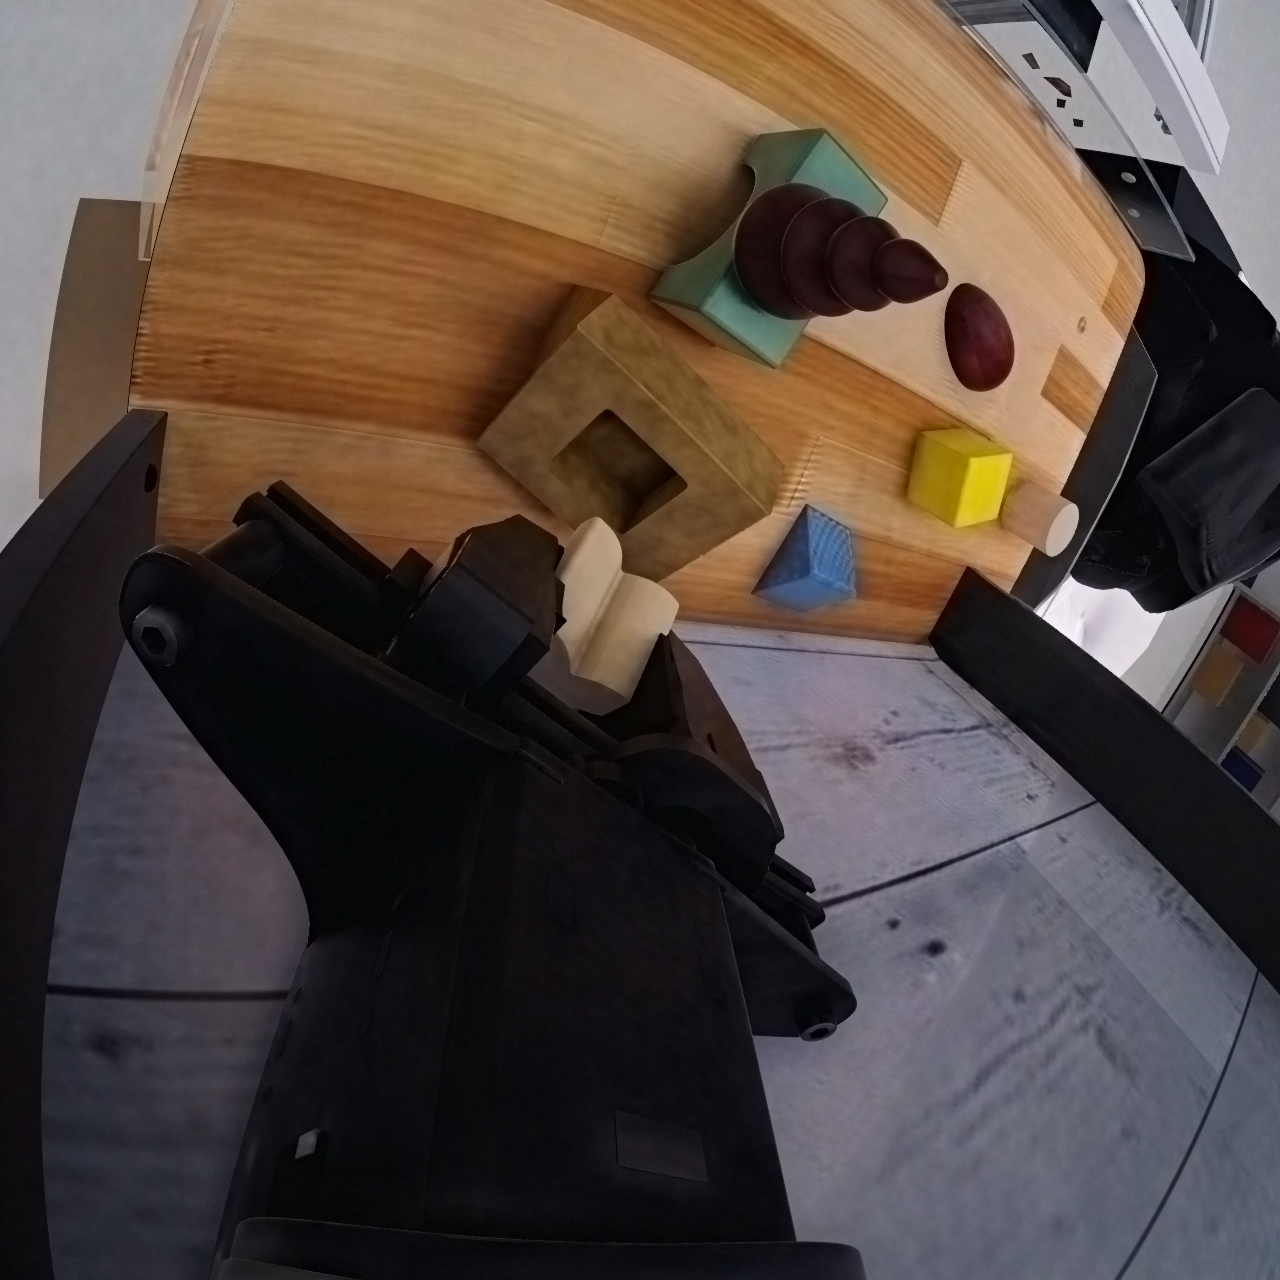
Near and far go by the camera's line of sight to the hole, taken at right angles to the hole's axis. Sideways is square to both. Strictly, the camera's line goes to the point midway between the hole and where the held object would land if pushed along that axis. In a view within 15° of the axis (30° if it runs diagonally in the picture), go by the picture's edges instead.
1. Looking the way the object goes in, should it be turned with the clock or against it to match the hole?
Against it

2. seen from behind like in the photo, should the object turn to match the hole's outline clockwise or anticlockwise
anticlockwise

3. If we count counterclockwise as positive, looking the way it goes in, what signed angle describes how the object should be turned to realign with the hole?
7.5°

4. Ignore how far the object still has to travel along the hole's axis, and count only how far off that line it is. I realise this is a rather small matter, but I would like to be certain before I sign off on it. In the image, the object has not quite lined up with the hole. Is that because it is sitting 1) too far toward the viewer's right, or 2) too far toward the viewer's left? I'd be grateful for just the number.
1

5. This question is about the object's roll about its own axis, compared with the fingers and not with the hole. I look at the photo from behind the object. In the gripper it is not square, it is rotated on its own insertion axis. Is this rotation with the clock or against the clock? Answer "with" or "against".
with
